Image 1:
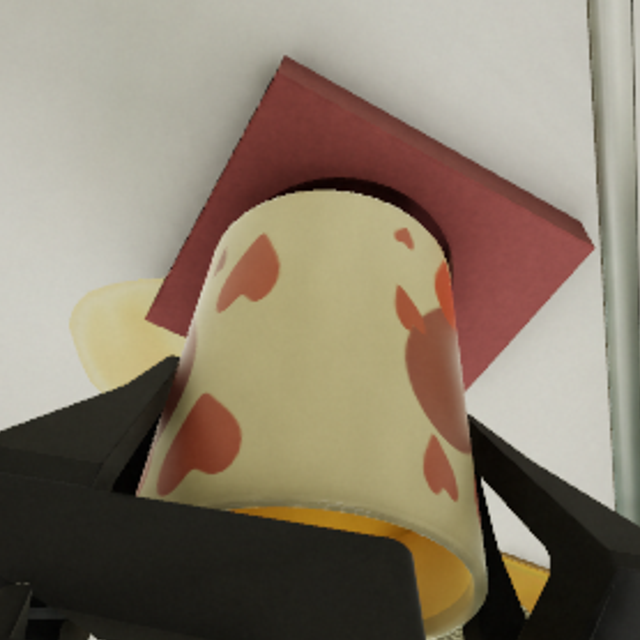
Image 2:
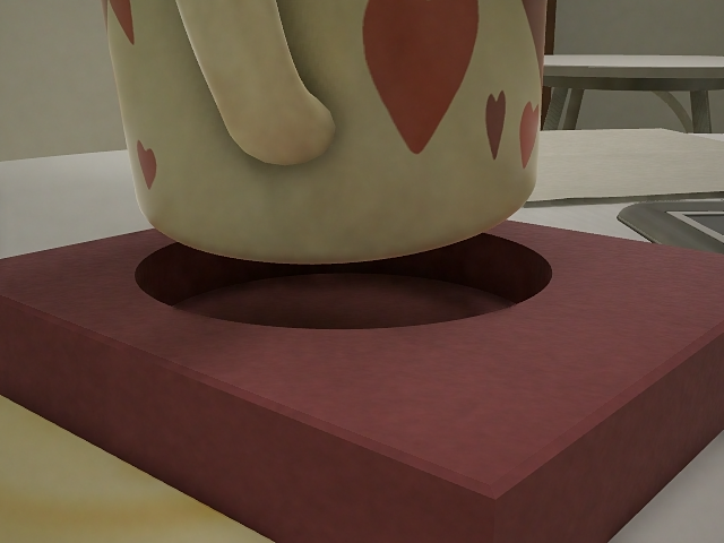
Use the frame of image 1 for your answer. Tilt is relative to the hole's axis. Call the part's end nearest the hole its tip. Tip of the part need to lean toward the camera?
No
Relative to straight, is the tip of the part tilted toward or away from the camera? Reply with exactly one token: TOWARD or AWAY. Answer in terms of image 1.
TOWARD
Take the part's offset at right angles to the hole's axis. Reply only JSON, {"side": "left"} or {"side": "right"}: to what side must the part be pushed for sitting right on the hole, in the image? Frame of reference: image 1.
{"side": "right"}
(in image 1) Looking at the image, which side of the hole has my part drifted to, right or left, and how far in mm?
Left, 3.7 mm
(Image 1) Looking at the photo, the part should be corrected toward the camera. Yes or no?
No
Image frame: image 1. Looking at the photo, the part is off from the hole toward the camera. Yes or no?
Yes
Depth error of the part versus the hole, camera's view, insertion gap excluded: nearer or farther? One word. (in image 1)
nearer
